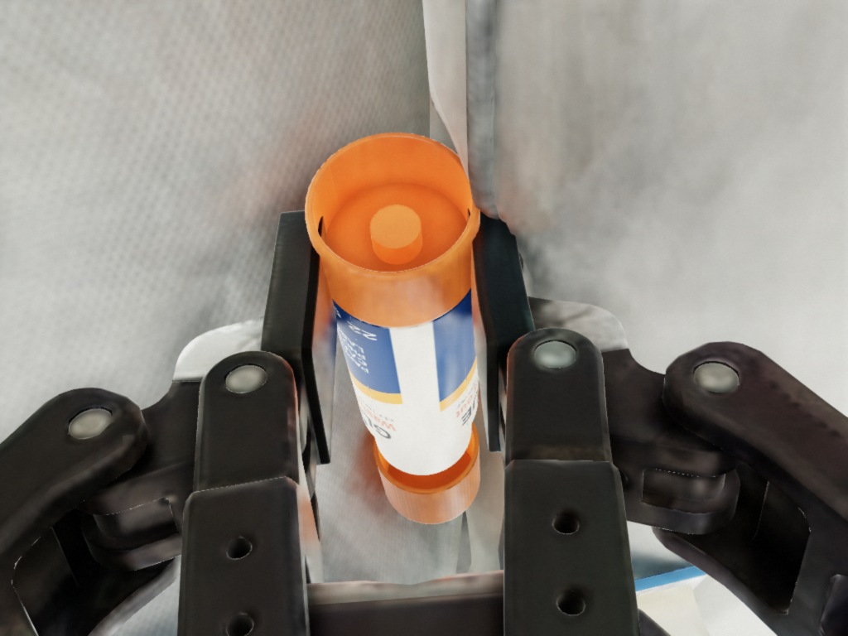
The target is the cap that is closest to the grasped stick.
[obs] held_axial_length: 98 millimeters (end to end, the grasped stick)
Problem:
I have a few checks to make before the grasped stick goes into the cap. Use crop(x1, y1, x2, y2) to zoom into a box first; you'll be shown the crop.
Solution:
crop(210, 100, 610, 500)
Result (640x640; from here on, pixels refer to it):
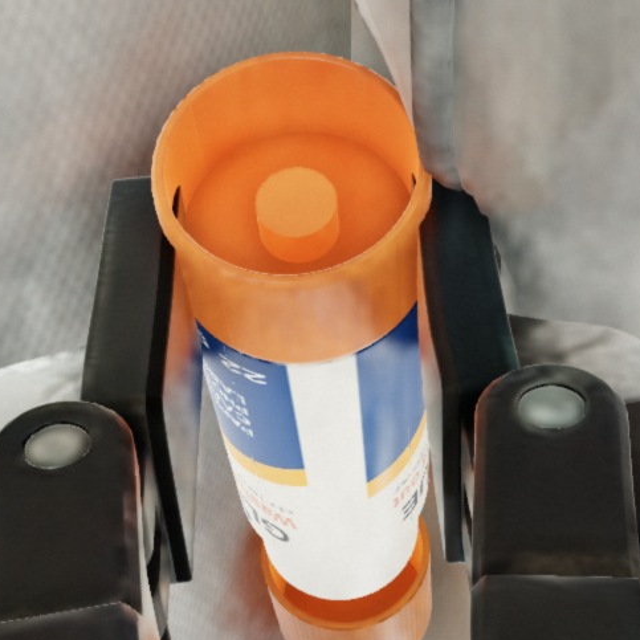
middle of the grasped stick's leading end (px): (340, 524)
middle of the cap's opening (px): (345, 549)
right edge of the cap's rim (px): (421, 536)
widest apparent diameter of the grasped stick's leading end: 156 px
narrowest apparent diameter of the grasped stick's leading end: 146 px
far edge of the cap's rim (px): (333, 480)
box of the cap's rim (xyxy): [268, 479, 422, 622]
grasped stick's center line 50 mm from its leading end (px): (320, 382)
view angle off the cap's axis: 23.9°
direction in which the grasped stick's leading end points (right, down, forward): [0.05, 0.45, 0.89]
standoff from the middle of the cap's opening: 12.7 mm
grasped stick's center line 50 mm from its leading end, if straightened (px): (311, 355)
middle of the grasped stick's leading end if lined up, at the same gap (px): (339, 515)
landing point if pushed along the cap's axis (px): (345, 558)
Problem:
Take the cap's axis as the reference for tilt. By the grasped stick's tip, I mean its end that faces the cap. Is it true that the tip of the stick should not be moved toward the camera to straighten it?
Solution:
No
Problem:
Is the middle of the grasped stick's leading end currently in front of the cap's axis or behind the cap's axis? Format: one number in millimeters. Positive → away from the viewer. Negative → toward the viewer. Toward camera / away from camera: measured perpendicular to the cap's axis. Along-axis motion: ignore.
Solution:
-1.6
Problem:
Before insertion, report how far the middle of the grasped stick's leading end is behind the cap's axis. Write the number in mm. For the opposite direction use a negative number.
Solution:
-1.6
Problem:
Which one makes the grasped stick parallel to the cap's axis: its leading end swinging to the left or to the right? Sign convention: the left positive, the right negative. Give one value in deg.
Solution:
-0.6
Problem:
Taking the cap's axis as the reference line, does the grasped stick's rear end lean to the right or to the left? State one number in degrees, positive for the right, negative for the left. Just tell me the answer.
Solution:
0.6
